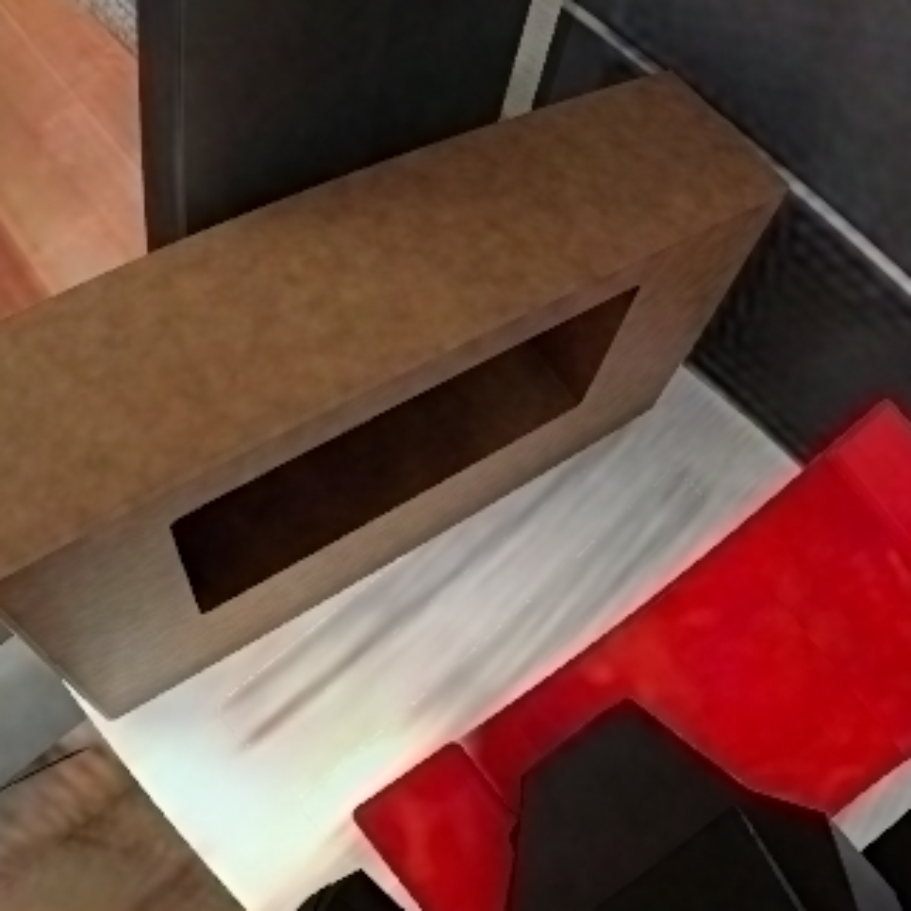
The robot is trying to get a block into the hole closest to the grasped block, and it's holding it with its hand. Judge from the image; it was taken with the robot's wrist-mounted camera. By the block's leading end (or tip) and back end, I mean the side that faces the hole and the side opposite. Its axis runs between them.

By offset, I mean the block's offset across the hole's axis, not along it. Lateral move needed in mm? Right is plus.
-6.7 mm

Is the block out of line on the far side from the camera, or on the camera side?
On the camera side, 15.4 mm.

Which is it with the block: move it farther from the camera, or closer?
Move it farther from the camera, 15.4 mm.

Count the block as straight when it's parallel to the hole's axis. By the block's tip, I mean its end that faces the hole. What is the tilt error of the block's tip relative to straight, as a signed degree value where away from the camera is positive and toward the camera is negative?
-2°
